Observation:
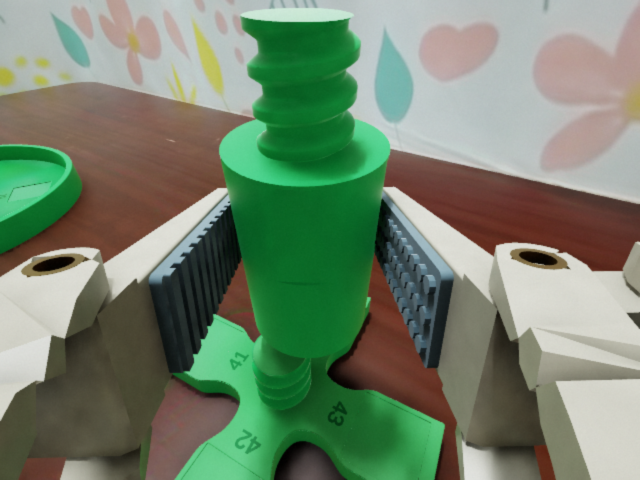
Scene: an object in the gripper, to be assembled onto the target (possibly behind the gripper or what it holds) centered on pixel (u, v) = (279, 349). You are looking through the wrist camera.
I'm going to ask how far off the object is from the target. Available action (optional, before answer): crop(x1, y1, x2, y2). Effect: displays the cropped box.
crop(60, 110, 430, 480)
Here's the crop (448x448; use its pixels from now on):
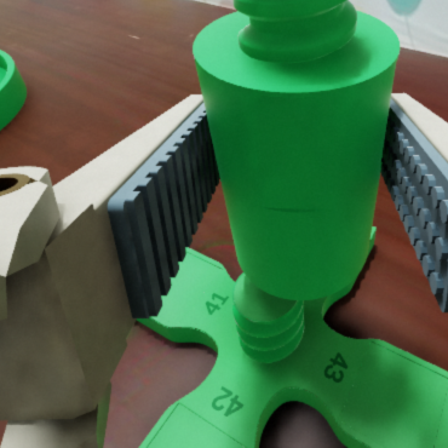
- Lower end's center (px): (302, 239)
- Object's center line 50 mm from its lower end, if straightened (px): (299, 101)
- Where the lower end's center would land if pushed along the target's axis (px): (303, 266)
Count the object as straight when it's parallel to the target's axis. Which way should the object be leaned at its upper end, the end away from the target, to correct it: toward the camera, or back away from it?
Back away from it
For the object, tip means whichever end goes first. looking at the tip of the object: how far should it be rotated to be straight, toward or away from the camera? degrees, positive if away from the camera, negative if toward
-3.3°
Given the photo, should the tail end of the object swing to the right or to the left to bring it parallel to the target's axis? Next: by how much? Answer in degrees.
Right, 0.4°
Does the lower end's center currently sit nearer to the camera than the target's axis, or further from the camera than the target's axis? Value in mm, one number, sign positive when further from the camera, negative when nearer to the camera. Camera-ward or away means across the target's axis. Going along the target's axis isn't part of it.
8
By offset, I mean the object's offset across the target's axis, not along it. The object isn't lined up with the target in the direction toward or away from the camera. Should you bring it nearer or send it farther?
Nearer
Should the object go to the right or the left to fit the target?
It should go to the left.
